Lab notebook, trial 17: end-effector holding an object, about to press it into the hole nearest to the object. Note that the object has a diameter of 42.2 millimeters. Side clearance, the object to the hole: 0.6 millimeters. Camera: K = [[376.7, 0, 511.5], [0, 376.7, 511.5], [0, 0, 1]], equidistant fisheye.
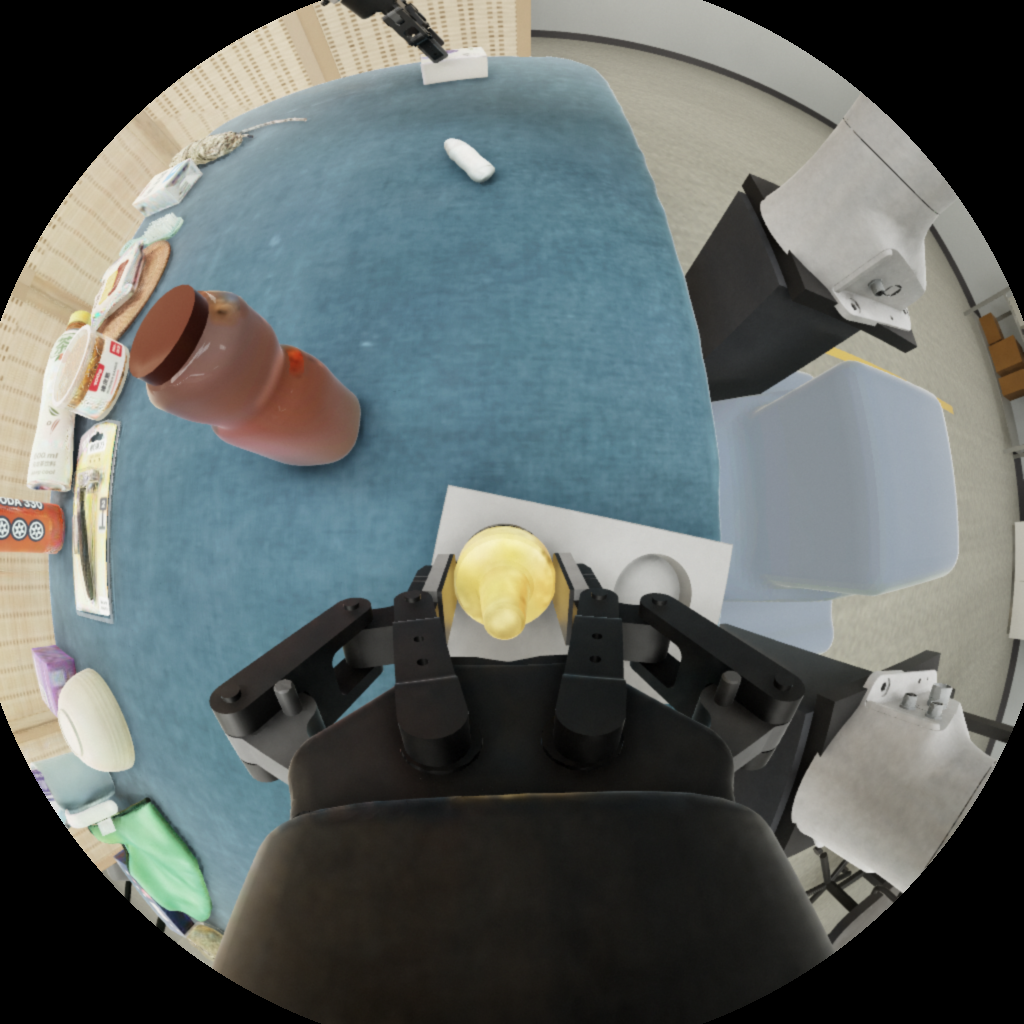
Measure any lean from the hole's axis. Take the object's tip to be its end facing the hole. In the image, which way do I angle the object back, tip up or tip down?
Tip down
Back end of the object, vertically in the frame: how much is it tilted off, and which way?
15°, down
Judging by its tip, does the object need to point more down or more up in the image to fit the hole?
down
